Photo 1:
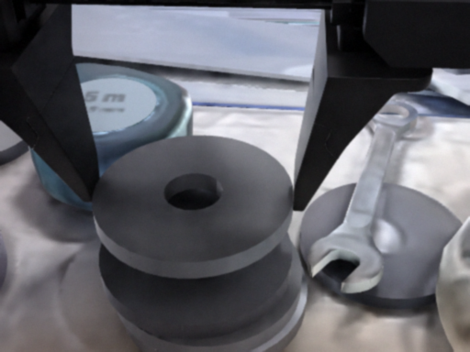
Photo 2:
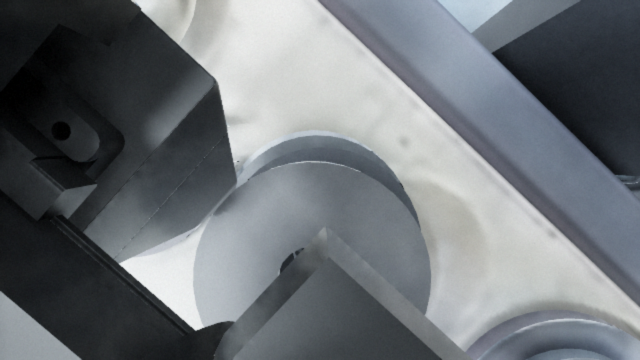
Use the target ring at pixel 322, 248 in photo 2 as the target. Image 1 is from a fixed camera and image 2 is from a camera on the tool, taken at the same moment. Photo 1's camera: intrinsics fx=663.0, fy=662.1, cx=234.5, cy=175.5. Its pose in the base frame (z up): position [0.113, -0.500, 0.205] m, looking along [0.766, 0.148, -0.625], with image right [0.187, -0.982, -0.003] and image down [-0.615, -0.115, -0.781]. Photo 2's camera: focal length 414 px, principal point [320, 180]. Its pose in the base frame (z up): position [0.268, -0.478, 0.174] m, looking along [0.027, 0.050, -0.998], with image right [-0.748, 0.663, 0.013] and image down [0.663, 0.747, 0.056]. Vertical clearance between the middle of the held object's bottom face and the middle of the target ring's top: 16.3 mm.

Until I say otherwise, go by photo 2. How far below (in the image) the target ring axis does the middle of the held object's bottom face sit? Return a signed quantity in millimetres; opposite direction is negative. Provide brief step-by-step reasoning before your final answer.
Leading end at [312, 273], target ring at [322, 248]
Gap along the axis ≈ 16.3 mm
Pushed straight on, it lands at [312, 261]
Its miss has a component of 13.0 px toward the bottom of the picture
Scale that way ≈ 2.68 px/mm
Offset = 13.0 / 2.68 = 4.9 mm
Final answer: 4.9

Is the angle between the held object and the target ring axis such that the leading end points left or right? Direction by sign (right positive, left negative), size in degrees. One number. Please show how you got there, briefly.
Leading end at [312, 273]
10 mm back along its center line: [312, 283]
If it were straight, that would be at [312, 282]
The difference has a component of 0.1 px left
At about 3.28 px/mm, that's 0.1 / 3.28 = 0.0 mm
Its back end leans asin(0.0 / 10) = 0° that way
Final answer: 0

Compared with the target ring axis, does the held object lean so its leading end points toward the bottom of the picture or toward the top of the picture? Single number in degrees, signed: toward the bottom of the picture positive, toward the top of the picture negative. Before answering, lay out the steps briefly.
Leading end at [312, 273]
10 mm back along its center line: [312, 283]
If it were straight, that would be at [312, 282]
The difference has a component of 0.8 px toward the bottom of the picture
At about 3.23 px/mm, that's 0.8 / 3.23 = 0.2 mm
Its back end leans asin(0.2 / 10) = 1° that way, so its leading end points toward the top of the picture
Final answer: -1
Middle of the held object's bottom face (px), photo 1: [194, 206]
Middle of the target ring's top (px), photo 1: [195, 248]
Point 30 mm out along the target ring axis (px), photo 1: [192, 189]
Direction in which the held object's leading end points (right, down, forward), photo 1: [0.02, 0.79, 0.61]
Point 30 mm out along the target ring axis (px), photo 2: [324, 270]
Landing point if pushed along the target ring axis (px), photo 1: [196, 238]

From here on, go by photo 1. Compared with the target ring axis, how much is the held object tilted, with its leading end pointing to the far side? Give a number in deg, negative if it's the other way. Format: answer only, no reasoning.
-1

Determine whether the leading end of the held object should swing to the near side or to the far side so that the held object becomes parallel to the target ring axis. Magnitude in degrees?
Far side, 1 degree
